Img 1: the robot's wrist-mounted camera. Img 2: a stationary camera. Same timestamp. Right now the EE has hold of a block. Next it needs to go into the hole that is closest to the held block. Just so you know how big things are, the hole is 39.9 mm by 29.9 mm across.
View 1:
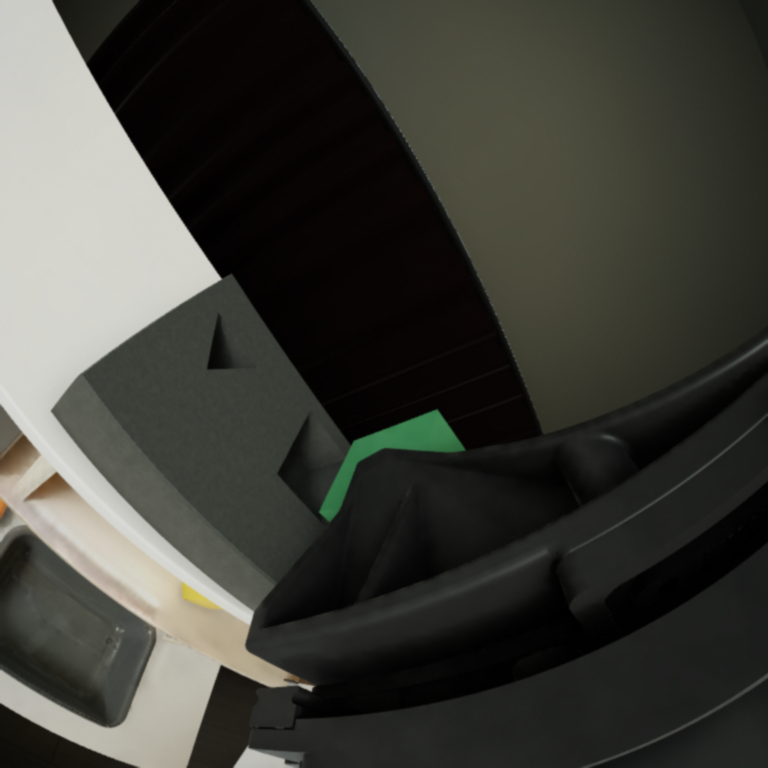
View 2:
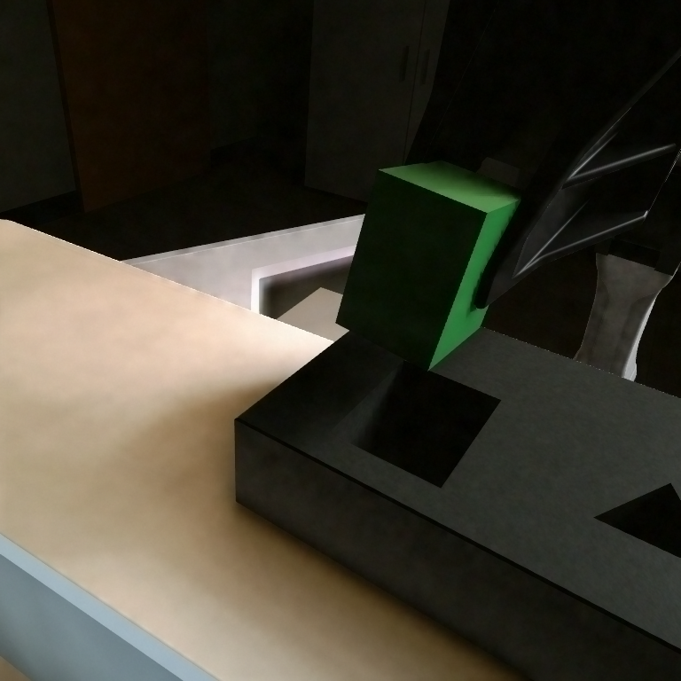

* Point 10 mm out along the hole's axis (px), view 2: (426,384)
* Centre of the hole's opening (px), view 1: (316,465)
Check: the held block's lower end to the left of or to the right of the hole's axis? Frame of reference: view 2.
Left
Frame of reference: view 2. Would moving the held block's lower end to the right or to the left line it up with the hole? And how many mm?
6.2 mm right
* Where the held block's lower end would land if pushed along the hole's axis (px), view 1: (323,505)
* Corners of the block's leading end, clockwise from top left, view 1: (353,440), (391,483), (365,554), (318,512)
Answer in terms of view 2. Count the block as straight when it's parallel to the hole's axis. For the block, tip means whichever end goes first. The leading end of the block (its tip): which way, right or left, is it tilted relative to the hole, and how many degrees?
Left, 8°
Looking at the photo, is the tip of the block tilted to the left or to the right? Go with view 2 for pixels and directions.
To the left.
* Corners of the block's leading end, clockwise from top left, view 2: (335,323), (399,289), (479,327), (427,371)
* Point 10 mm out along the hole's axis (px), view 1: (336,459)
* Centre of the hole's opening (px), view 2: (419,415)
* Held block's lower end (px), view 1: (359,496)
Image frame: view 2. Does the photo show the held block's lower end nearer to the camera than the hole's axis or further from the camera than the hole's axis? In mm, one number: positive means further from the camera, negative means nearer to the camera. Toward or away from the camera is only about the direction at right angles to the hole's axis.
15.4
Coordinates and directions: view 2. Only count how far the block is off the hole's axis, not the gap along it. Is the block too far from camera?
Yes
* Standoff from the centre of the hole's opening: 17.0 mm
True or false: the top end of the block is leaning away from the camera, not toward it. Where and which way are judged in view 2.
True
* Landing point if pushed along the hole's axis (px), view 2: (403,377)
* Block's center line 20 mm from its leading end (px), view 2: (435,256)
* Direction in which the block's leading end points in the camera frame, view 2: [-0.24, 0.85, 0.47]
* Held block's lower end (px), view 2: (412,325)
